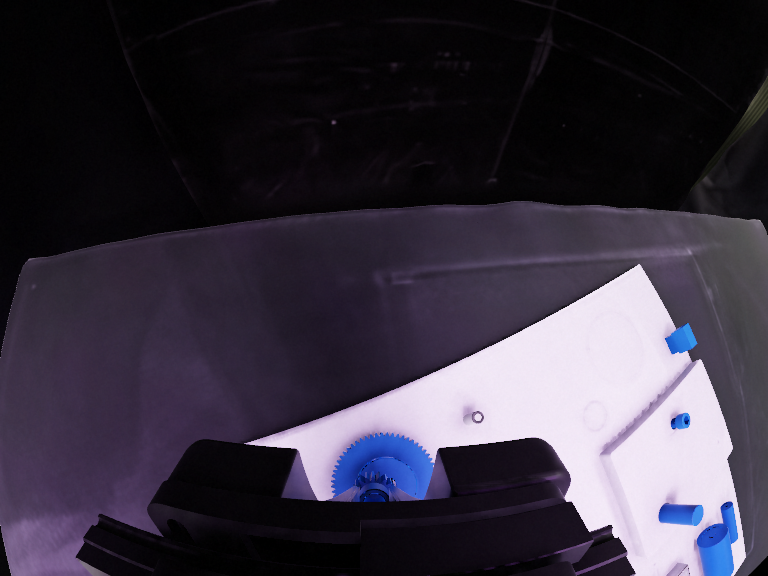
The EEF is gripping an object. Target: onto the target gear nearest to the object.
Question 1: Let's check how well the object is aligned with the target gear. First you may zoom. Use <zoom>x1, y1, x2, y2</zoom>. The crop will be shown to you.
<zoom>300, 420, 450, 570</zoom>
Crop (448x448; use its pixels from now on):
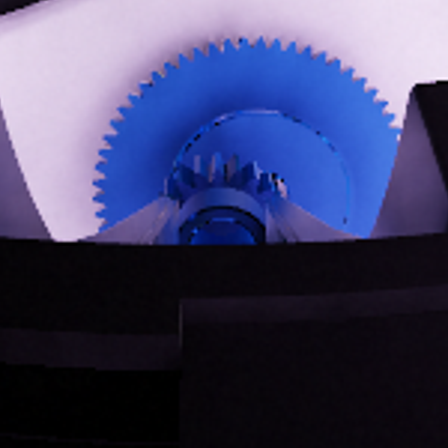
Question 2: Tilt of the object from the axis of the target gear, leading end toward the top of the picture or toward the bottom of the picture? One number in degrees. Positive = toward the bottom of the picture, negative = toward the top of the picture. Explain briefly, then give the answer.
Leading end at (220, 209)
10 mm back along its center line: (221, 228)
If it were straight, that would be at (222, 218)
The difference has a component of 10.2 px toward the bottom of the picture
At about 5.65 px/mm, that's 10.2 / 5.65 = 1.8 mm
Its back end leans asin(1.8 / 10) = 10° that way, so its leading end points toward the top of the picture
=> -10
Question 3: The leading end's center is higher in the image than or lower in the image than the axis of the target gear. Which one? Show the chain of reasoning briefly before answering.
Leading end at (220, 209), target gear at (259, 198)
Gap along the axis ≈ 6.8 mm
Pushed straight on, it lands at (218, 204)
Its miss has a component of 5.2 px toward the bottom of the picture
Scale that way ≈ 5.18 px/mm
Offset = 5.2 / 5.18 = 1.0 mm
=> Lower
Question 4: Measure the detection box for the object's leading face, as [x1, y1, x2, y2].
[157, 152, 283, 264]
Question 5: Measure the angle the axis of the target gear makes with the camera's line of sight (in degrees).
9
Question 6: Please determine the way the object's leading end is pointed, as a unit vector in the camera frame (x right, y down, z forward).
[-0.05, 0.27, 0.96]
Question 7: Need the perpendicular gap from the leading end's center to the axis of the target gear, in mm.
7.4
